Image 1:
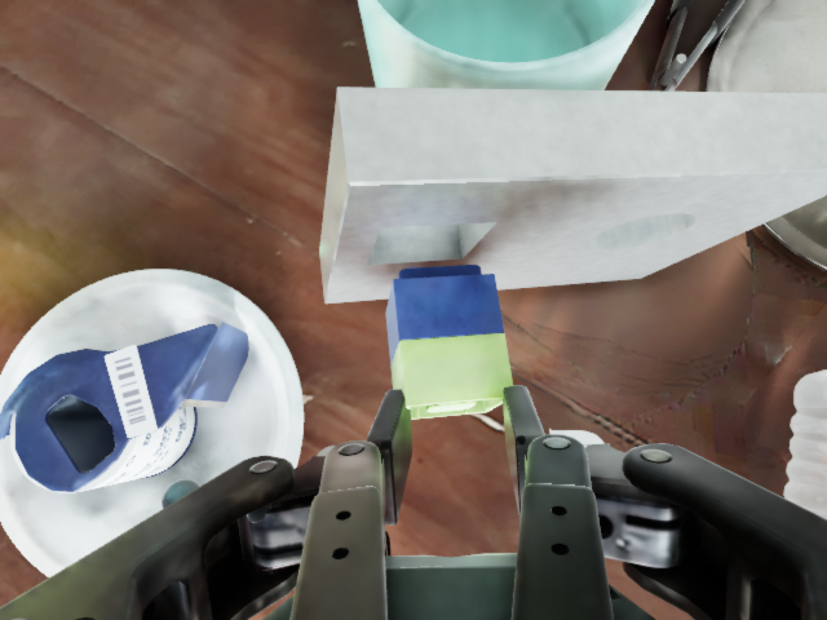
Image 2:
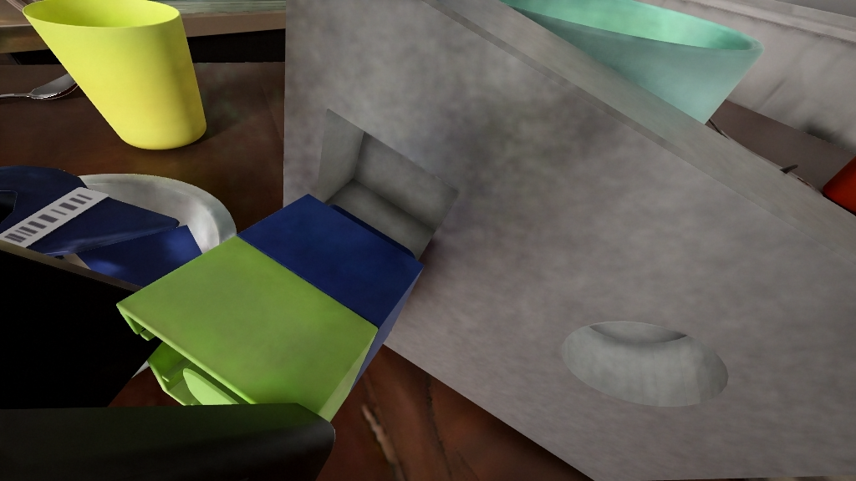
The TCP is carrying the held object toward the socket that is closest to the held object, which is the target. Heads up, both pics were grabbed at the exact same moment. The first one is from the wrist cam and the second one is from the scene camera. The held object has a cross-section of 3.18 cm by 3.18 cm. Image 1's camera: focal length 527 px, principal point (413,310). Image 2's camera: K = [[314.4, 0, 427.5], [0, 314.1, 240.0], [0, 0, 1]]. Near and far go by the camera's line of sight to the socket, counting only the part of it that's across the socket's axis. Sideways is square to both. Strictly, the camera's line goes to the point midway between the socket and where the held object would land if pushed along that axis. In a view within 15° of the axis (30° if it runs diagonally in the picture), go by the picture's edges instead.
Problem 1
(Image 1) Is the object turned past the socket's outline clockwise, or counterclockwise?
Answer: counterclockwise
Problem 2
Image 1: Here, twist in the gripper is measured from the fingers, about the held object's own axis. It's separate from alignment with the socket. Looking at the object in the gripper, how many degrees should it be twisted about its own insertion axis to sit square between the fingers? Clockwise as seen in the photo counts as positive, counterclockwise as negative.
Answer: -14°
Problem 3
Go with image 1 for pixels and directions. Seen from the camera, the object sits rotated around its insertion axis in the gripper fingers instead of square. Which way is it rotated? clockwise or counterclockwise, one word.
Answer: clockwise
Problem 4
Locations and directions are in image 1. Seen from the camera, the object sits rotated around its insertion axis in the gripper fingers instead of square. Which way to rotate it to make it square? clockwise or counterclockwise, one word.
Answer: counterclockwise
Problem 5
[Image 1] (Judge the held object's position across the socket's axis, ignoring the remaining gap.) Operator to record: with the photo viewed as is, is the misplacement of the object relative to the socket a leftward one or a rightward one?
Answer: Rightward
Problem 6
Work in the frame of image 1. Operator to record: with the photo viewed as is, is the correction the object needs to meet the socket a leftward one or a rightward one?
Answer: Leftward
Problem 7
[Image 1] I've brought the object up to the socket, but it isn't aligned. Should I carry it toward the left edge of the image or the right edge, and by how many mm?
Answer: The left edge, 0.8 mm
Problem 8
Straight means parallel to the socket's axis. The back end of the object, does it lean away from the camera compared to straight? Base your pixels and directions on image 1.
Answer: No
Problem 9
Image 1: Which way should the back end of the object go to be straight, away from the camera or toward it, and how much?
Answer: Away from the camera, 7 degrees.
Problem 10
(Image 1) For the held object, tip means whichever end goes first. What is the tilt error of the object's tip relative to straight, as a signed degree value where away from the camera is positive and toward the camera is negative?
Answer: +7°
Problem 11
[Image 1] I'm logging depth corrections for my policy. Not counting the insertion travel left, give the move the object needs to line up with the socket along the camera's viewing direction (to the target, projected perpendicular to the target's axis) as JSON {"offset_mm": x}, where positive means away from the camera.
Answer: {"offset_mm": -14.2}
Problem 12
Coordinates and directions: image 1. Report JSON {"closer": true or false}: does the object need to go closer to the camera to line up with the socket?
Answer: {"closer": true}
